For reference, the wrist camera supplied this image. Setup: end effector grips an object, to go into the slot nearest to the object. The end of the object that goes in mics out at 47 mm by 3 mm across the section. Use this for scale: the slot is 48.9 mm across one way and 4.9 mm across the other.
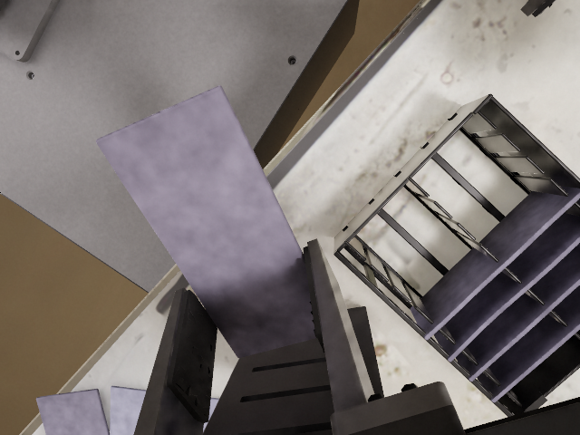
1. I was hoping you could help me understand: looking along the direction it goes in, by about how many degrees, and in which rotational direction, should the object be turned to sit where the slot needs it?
5° counterclockwise
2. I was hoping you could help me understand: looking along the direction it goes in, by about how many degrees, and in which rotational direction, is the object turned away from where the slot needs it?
5° clockwise
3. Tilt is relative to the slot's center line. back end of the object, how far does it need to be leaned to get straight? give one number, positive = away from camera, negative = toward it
+19°
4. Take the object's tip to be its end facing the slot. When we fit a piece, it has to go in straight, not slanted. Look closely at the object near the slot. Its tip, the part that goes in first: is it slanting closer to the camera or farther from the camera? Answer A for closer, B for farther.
B
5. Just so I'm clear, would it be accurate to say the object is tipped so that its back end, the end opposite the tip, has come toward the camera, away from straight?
Yes
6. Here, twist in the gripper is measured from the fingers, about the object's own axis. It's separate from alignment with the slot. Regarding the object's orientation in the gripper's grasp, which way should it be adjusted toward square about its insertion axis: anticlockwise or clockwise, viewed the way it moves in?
Anticlockwise
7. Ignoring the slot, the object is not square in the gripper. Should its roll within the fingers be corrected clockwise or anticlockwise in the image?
Anticlockwise
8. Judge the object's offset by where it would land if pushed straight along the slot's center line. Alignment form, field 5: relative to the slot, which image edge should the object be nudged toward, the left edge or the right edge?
Left edge
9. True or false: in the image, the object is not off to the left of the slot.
True
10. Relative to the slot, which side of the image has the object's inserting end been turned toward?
Right
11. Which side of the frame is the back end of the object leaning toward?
Left
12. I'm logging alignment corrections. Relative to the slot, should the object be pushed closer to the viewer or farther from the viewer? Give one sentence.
It should be pushed farther from the viewer.
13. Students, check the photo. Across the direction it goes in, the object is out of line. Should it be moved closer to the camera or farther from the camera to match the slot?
Farther
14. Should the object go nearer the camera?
No
